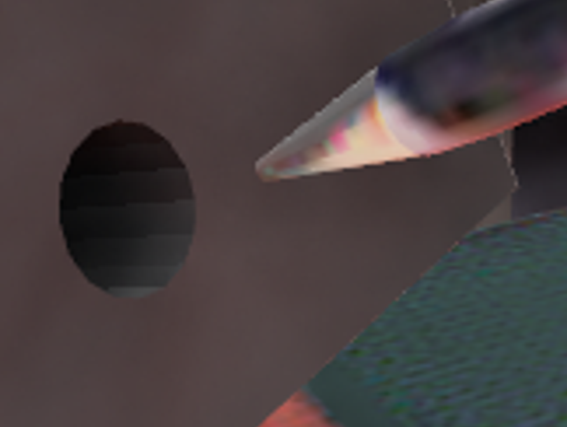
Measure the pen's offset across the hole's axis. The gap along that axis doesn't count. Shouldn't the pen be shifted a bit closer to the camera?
Yes
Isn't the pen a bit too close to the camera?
No
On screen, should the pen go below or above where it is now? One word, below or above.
below
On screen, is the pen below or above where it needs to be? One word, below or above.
above
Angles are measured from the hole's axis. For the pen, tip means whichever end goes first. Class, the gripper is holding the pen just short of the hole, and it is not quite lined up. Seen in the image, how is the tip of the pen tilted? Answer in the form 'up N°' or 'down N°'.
down 15°
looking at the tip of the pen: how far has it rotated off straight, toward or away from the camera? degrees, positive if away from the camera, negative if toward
-3°
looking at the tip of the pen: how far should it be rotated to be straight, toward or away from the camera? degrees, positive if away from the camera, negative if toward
+3°
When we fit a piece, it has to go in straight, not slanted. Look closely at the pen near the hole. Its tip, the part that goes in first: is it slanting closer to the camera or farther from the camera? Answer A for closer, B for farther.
A
